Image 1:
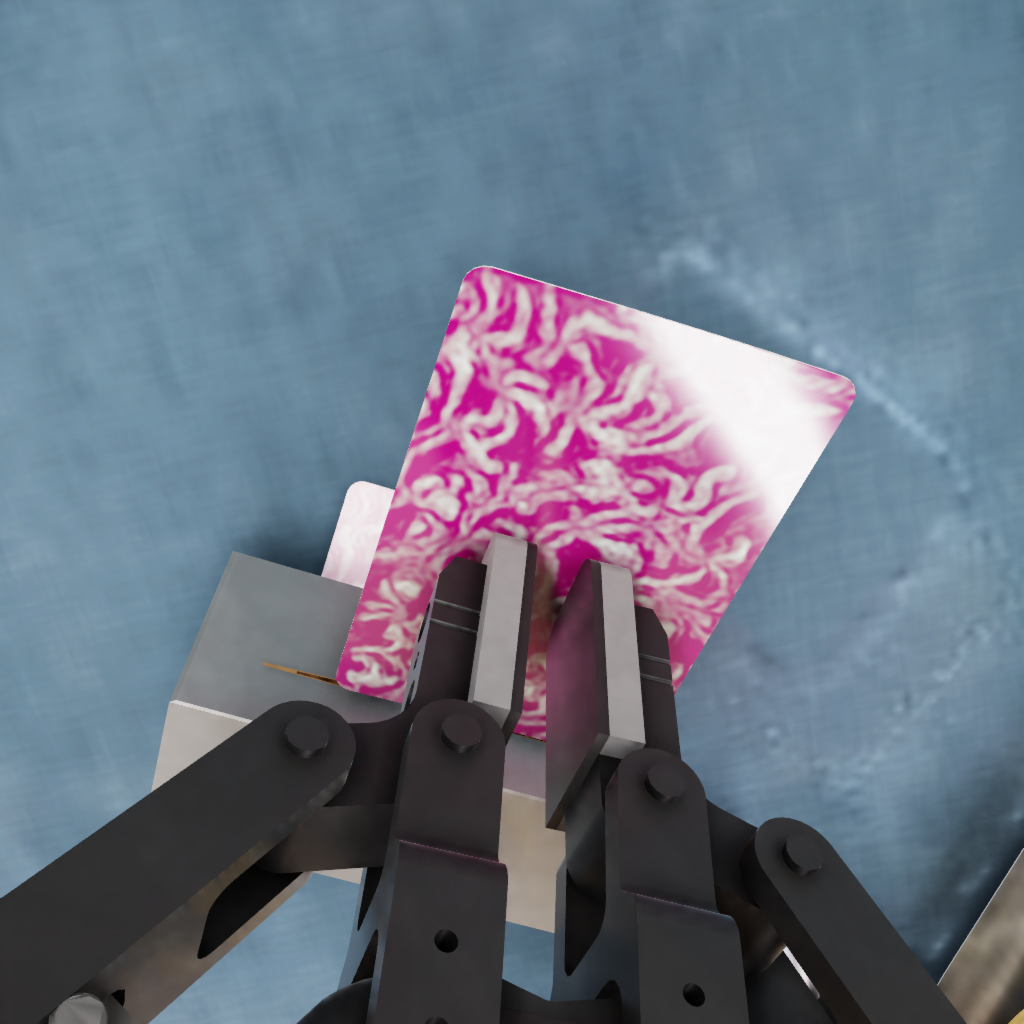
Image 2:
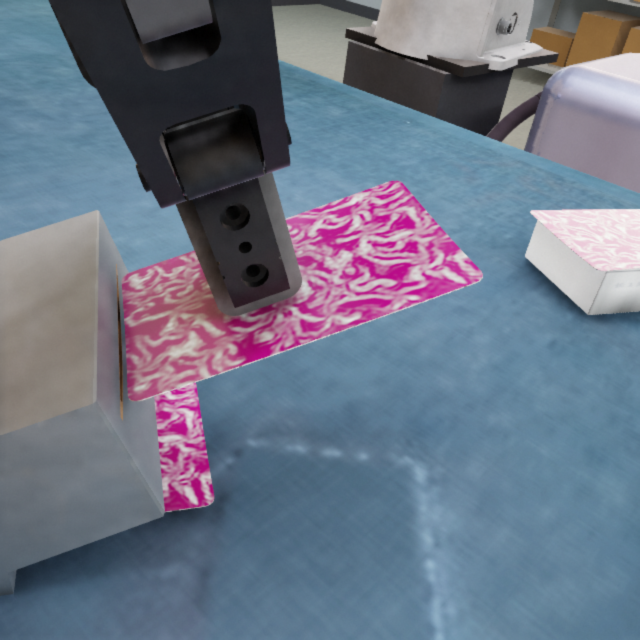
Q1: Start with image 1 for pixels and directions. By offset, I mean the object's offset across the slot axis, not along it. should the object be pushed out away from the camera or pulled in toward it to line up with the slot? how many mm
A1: pushed out away from the camera, 1.8 mm
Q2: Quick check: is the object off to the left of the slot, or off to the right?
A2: It's off to the right.
